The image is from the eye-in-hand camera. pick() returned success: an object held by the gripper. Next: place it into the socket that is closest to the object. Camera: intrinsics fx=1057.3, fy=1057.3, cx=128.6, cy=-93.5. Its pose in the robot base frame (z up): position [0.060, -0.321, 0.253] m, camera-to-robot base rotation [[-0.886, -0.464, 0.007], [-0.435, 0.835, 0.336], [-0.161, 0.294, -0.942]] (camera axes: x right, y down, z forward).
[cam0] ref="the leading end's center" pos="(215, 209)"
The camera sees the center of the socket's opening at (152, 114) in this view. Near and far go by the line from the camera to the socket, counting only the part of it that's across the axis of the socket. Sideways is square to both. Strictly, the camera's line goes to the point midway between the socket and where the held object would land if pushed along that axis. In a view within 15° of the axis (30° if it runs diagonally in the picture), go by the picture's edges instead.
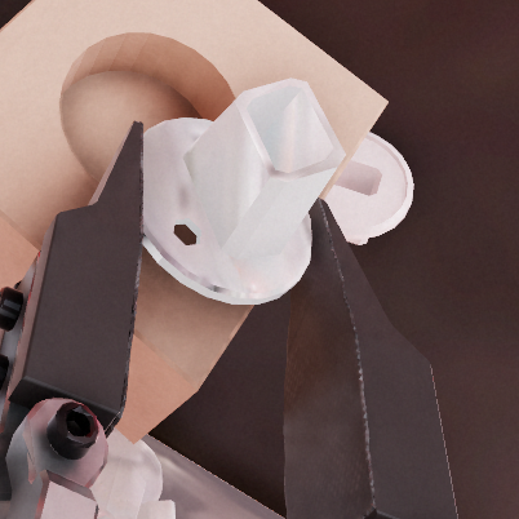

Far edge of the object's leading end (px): (251, 150)
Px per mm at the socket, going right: 5.6
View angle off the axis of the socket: 32 degrees
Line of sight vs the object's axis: 45 degrees
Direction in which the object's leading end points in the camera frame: [-0.40, 0.72, 0.57]
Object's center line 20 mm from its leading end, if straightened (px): (258, 157)
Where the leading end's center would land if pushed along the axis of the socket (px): (200, 227)
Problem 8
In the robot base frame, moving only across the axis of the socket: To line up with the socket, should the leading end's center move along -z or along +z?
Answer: -z
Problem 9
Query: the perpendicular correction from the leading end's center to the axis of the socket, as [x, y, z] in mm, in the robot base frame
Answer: [14.9, -7.1, -14.1]
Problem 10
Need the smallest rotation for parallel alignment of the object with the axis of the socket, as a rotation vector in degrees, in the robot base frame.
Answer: [-14, 1, 3]
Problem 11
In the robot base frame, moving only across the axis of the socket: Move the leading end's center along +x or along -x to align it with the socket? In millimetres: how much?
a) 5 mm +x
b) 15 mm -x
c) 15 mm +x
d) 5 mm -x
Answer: c
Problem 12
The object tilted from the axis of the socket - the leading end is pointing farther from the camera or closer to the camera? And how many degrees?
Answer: Closer, 15 degrees
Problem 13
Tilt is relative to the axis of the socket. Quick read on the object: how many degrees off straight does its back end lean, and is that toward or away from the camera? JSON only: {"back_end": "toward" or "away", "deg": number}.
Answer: {"back_end": "away", "deg": 15}
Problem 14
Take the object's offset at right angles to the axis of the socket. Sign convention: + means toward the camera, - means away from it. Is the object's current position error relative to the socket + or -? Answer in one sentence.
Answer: The error is +.
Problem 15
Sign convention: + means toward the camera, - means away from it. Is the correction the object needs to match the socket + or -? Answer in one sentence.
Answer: The correction is -.
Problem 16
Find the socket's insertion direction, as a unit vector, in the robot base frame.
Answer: [-0.04, 0.87, -0.49]
